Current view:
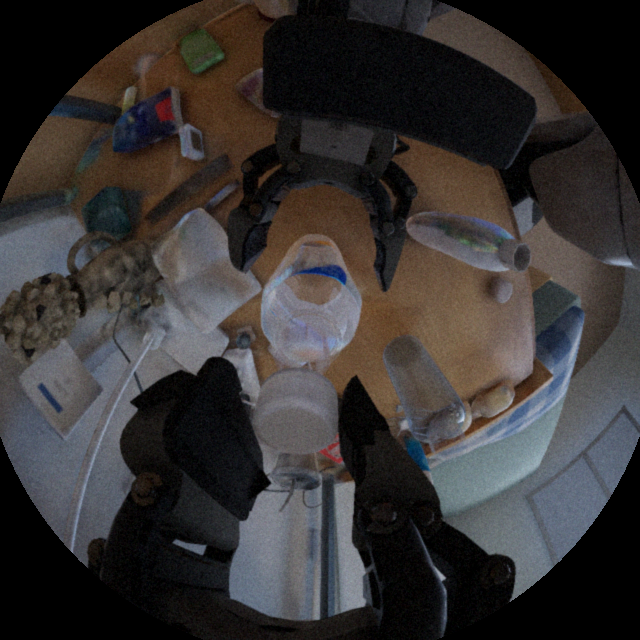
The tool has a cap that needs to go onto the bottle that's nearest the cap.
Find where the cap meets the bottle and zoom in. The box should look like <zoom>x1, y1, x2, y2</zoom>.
<zoom>210, 310, 390, 490</zoom>
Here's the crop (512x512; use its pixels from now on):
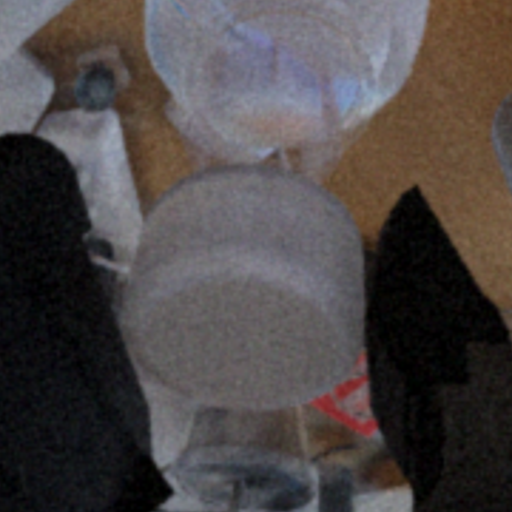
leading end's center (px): [251, 251]
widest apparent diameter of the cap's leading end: 220 px
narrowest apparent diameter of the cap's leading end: 162 px
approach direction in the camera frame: [0.00, -0.45, 0.90]
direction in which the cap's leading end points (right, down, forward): [0.00, -0.38, 0.92]
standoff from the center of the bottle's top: 15.6 mm
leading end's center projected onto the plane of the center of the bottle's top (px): [258, 179]

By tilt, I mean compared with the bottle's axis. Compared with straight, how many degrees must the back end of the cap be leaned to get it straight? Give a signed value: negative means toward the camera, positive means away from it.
+4°

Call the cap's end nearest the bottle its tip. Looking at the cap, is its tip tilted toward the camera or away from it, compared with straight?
away

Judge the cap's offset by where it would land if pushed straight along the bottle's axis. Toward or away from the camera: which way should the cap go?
Toward the camera

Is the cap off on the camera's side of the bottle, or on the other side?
the other side
